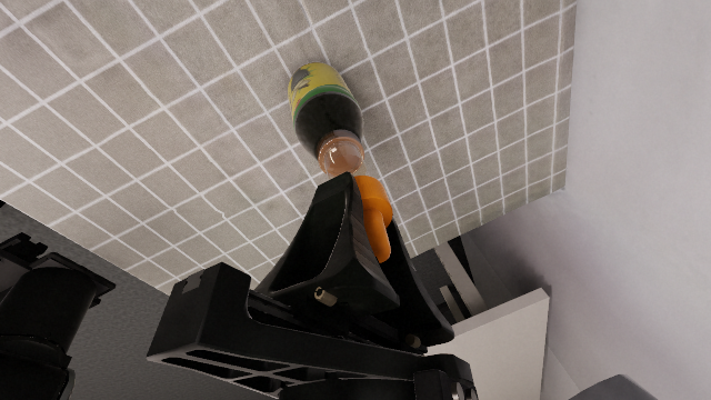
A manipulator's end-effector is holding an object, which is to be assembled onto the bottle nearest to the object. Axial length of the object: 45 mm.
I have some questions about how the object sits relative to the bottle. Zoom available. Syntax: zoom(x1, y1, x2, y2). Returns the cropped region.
zoom(230, 80, 450, 300)
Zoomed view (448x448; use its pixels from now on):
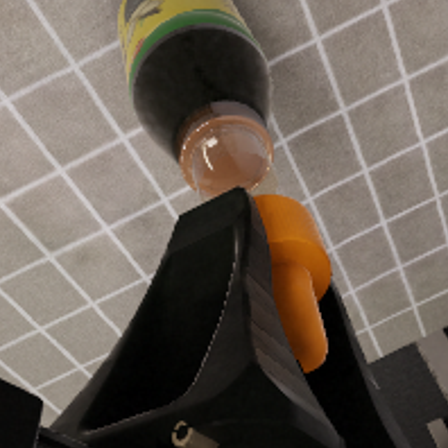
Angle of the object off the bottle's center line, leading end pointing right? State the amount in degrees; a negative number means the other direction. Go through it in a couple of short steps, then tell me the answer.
Leading end at [259, 240]
30 mm back along its center line: [290, 318]
If it were straight, that would be at [289, 318]
The difference has a component of 1.2 px right
At about 4.21 px/mm, that's 1.2 / 4.21 = 0.3 mm
Its back end leans asin(0.3 / 30) = 1° that way, so its leading end points left
Answer: -1
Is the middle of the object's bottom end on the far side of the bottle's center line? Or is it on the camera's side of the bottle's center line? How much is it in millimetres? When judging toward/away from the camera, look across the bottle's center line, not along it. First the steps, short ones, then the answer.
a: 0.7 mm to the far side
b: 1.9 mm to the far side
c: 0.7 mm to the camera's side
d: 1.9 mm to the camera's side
Leading end at [259, 240], bottle at [229, 163]
Gap along the axis ≈ 43.4 mm
Pushed straight on, it lands at [228, 159]
Its miss has a component of 4.8 px towards the camera
Scale that way ≈ 2.59 px/mm
Offset = 4.8 / 2.59 = 1.9 mm
Answer: d
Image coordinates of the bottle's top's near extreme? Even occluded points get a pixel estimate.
[217, 131]
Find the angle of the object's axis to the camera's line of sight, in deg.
41 deg
